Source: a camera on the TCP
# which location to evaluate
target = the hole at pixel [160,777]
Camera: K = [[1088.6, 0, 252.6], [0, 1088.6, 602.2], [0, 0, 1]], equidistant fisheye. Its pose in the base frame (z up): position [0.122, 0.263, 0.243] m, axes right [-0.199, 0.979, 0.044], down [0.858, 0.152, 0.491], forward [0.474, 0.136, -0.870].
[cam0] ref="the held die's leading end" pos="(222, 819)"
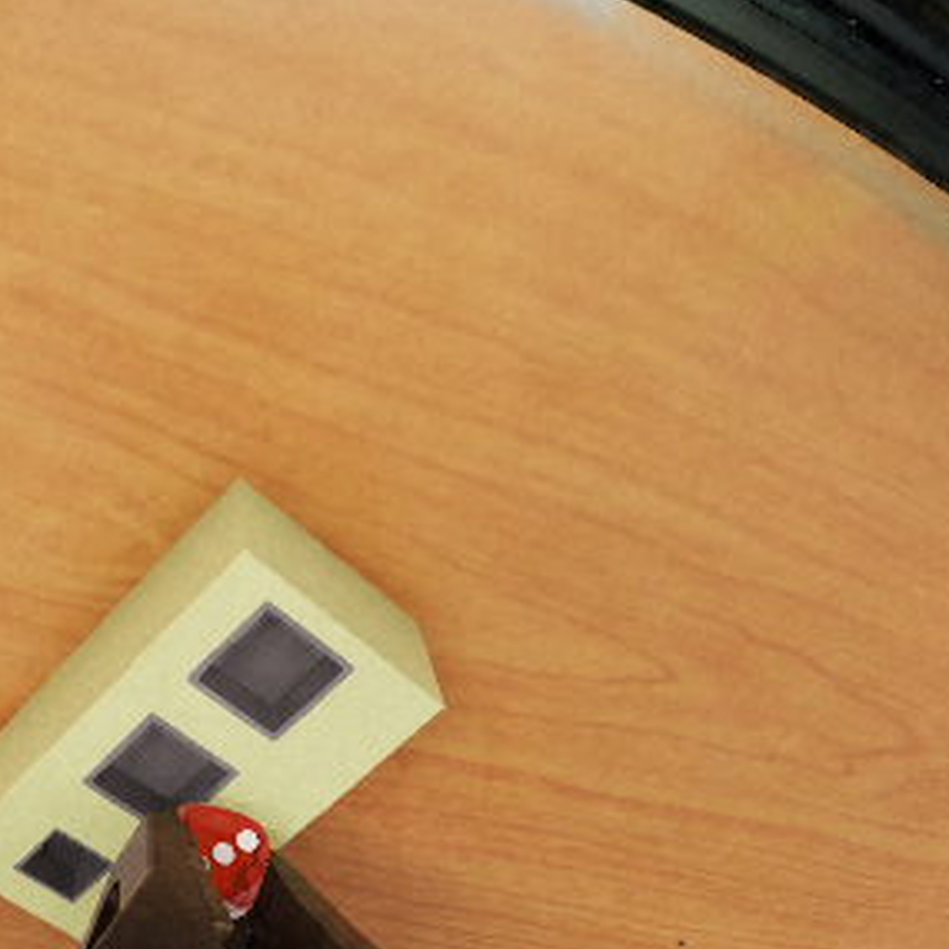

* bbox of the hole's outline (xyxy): [90, 720, 230, 830]
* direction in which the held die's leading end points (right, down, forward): [0.24, -0.85, 0.46]
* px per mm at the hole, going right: 5.2
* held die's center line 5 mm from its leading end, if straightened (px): (222, 838)
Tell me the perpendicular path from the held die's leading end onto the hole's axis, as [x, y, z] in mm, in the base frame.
[5.7, -10.6, 0.0]
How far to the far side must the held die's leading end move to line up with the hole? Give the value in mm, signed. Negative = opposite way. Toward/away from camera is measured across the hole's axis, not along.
3.9
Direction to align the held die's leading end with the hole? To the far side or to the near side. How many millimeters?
far side, 3.9 mm
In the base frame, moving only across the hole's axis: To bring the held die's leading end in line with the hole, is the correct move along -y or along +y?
-y
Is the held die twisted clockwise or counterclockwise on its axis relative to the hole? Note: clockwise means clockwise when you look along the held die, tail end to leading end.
counterclockwise
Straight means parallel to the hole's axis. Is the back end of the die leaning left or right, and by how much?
Left, 14.7°
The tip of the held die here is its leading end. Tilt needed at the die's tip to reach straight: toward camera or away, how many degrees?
Away, 32.9°
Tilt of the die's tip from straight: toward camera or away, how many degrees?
Toward, 32.9°
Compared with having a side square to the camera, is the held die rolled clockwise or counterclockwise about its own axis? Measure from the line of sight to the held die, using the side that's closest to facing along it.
clockwise
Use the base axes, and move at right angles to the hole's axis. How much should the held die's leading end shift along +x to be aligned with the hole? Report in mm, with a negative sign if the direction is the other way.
5.7
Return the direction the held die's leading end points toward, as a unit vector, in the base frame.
[-0.56, 0.17, -0.81]
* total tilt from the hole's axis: 35.7 degrees
